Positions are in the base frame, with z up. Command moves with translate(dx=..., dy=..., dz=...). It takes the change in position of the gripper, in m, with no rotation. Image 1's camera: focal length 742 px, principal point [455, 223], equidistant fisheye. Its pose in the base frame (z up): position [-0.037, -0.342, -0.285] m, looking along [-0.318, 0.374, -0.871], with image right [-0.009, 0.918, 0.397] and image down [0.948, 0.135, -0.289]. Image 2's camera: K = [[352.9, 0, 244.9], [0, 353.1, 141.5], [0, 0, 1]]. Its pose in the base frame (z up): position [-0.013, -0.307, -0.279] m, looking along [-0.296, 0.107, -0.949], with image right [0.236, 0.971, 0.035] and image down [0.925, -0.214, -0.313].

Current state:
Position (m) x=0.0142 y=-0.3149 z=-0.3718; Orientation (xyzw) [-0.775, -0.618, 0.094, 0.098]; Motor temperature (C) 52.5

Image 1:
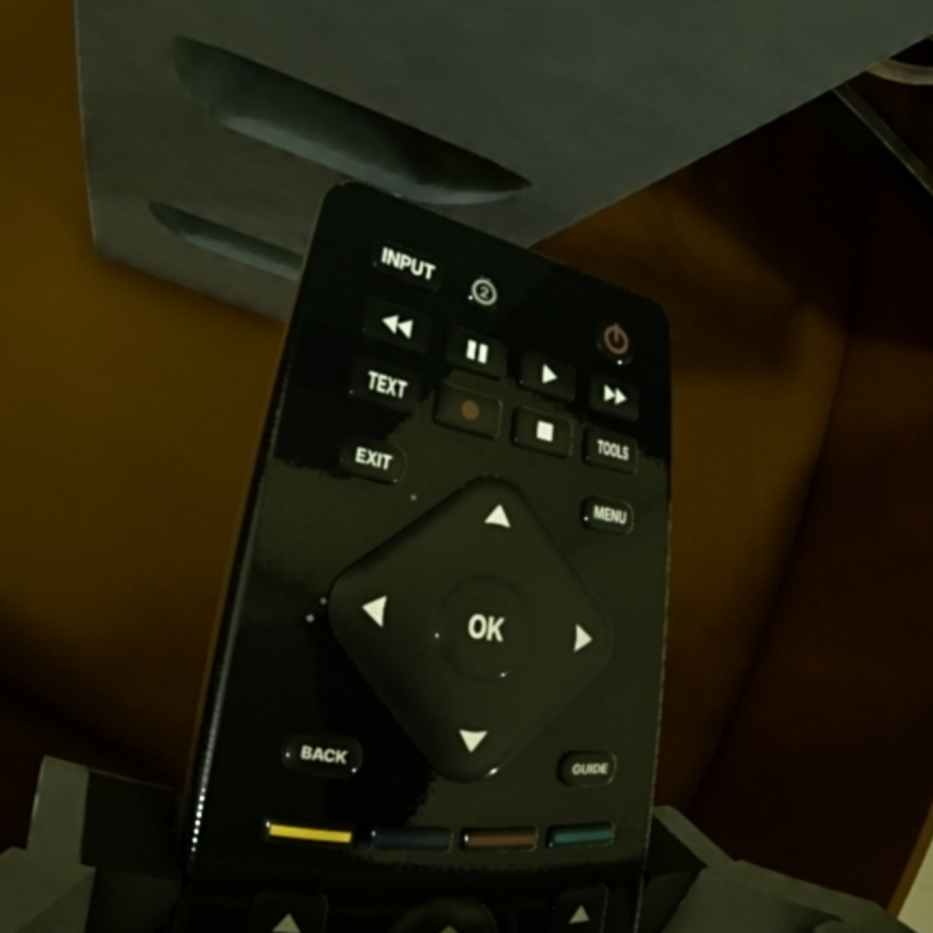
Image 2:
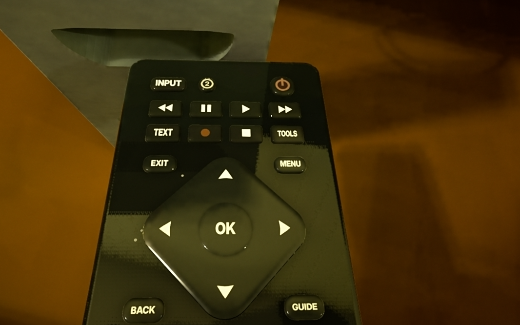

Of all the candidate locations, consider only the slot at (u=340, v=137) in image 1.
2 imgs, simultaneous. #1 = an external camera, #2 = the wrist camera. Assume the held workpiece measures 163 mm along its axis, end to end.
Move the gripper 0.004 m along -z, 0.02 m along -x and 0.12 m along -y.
translate(dx=-0.0200, dy=-0.1200, dz=-0.0040)
